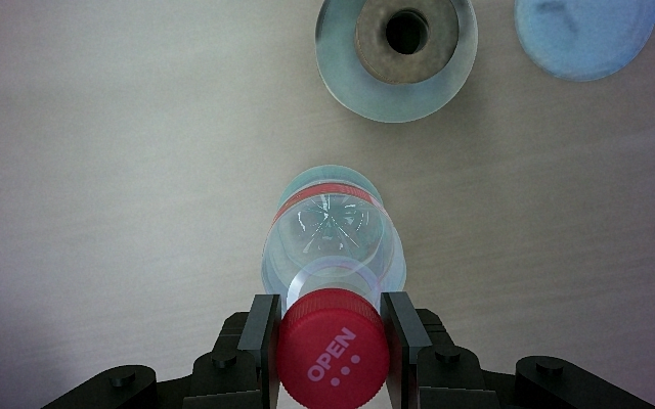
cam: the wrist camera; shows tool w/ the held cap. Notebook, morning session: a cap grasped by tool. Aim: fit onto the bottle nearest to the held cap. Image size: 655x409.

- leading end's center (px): (331, 338)
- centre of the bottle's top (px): (335, 303)
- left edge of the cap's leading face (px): (278, 341)
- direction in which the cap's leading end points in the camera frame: [-0.02, -0.18, 0.98]
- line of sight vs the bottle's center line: 21 deg
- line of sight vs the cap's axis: 24 deg
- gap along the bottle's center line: 32.4 mm
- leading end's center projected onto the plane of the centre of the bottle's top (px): (330, 296)
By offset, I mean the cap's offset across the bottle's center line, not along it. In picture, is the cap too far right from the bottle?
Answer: No
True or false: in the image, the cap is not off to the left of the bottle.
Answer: False
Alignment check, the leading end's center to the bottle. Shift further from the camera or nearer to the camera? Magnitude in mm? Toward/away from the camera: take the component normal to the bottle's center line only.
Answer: 2.4 mm further
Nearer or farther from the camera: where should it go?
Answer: farther
